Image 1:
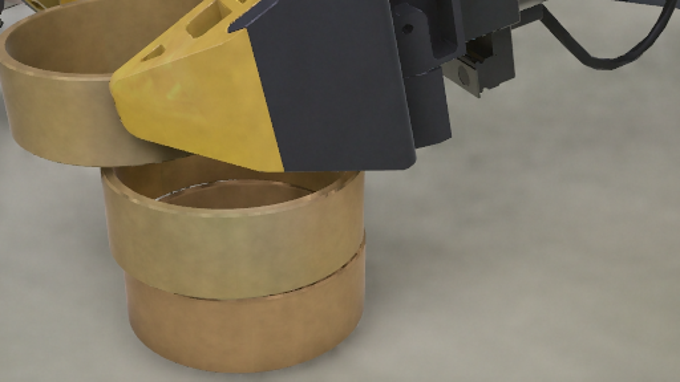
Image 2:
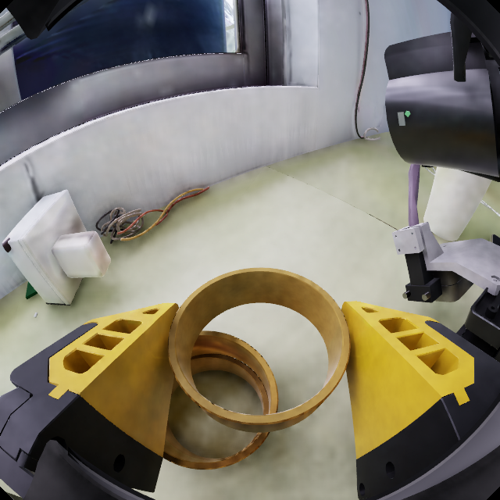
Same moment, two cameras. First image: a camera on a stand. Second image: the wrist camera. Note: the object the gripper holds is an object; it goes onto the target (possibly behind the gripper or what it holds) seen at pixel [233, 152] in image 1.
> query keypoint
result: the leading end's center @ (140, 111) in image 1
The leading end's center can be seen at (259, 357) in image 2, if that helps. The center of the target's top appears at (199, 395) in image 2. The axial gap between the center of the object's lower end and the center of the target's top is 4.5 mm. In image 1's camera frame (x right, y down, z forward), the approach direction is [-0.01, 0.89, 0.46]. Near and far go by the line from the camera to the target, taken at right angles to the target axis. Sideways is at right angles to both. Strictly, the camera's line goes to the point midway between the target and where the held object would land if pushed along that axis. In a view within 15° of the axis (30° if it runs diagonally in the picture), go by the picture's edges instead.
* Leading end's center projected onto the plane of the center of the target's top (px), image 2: (259, 360)
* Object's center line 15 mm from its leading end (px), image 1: (133, 59)

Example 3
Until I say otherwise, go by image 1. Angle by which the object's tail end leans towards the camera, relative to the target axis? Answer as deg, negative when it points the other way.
+1

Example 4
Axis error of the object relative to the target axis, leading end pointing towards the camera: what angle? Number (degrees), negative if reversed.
-1

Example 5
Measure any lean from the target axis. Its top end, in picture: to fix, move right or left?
right

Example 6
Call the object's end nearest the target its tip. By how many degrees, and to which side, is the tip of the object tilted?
3° to the right
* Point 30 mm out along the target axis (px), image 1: (228, 42)

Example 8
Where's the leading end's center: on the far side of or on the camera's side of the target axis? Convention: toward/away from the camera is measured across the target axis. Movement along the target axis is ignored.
Far side

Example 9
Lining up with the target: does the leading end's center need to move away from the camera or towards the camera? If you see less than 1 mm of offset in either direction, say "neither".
Towards

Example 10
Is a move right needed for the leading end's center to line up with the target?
Yes

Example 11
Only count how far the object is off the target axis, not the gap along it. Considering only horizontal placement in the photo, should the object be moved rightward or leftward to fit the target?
It should be moved rightward.
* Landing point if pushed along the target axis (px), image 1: (141, 126)
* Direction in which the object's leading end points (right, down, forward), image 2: [0.04, 0.77, 0.64]
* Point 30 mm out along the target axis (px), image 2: (179, 375)

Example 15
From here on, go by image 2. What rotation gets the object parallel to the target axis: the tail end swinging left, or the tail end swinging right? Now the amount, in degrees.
1° left

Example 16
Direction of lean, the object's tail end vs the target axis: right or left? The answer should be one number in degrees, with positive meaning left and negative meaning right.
-1
